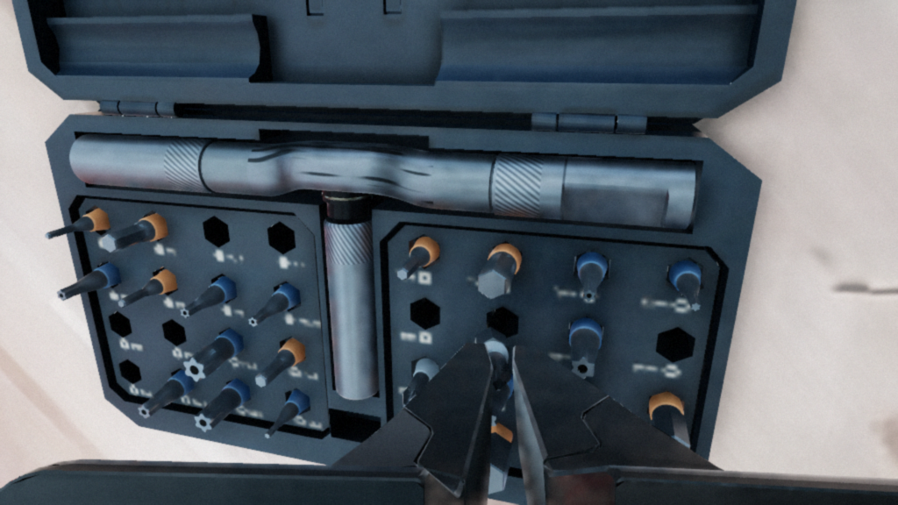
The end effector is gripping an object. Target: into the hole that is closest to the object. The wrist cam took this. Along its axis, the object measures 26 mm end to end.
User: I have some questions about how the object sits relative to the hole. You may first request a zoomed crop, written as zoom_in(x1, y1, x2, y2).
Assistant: zoom_in(380, 270, 560, 450)
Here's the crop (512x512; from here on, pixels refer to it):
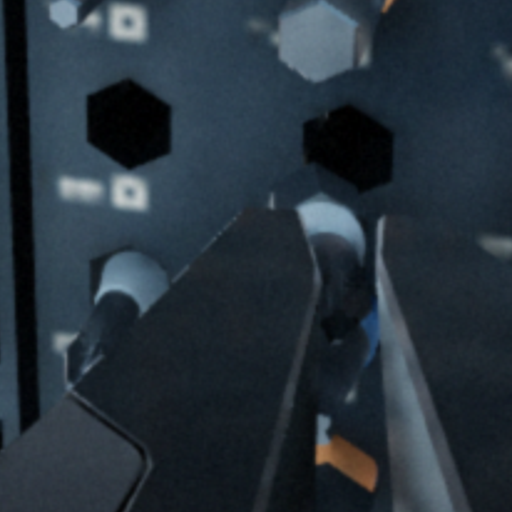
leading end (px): (312, 207)
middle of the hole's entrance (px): (348, 151)
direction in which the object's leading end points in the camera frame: [0.01, -0.11, 0.99]
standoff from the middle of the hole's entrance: 5 mm
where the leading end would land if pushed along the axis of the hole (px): (326, 174)
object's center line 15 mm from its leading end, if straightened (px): (267, 312)
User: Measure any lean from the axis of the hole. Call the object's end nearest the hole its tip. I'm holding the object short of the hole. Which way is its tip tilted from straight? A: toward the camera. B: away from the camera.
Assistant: B
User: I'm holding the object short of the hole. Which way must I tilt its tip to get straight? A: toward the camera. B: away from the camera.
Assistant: A
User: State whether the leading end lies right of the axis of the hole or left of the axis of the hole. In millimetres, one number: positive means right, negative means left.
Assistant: -1
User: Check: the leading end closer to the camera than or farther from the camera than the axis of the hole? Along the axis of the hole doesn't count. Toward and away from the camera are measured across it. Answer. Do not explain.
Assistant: farther
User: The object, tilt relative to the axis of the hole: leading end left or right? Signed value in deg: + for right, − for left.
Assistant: -9
